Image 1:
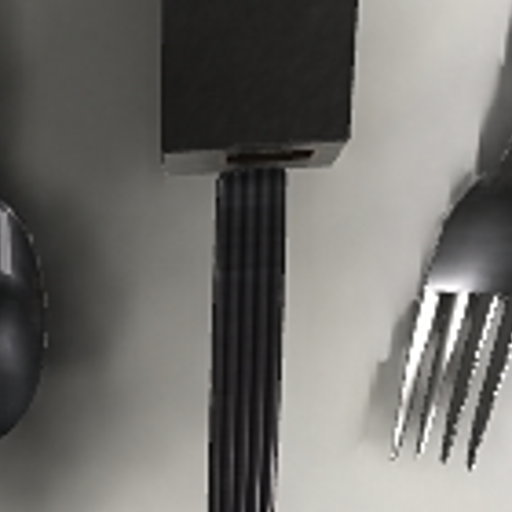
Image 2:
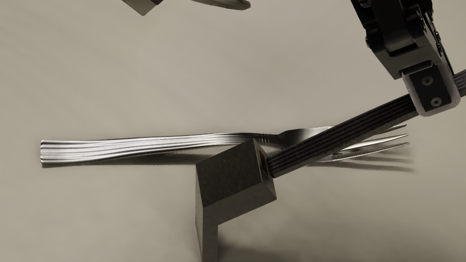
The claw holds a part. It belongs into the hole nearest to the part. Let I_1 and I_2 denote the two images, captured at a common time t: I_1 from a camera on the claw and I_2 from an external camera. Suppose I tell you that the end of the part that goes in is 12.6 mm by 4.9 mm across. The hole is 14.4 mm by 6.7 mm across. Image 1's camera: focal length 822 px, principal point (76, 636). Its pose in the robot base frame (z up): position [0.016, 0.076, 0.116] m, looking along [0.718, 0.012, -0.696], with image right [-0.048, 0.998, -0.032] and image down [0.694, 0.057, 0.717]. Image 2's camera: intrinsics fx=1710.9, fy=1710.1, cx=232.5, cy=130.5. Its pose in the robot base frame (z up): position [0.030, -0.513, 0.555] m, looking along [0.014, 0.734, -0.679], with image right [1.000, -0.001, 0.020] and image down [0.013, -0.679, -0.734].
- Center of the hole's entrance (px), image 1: (269, 157)
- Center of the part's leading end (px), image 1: (251, 171)
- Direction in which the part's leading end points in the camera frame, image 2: [-0.88, 0.40, 0.26]
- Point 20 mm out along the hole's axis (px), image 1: (264, 285)
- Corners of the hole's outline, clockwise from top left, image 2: (258, 148), (264, 155), (268, 176), (262, 169)
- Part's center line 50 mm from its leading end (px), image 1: (241, 466)
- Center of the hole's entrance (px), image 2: (263, 162)
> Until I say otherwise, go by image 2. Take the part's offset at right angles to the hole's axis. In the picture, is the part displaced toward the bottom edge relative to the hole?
Yes
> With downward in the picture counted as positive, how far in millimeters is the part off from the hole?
+4.0 mm
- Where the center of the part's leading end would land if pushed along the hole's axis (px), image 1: (252, 162)
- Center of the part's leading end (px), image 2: (269, 168)
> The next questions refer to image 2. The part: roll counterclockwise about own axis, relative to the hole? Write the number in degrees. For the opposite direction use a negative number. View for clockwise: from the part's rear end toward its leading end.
3
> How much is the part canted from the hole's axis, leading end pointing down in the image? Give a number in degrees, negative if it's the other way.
0
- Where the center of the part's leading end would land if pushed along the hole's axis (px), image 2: (266, 169)
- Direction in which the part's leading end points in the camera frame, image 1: [-0.02, -0.96, -0.29]
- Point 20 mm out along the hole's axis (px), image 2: (299, 146)
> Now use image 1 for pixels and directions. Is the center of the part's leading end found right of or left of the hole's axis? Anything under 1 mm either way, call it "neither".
Left
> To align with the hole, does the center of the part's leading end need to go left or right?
Right
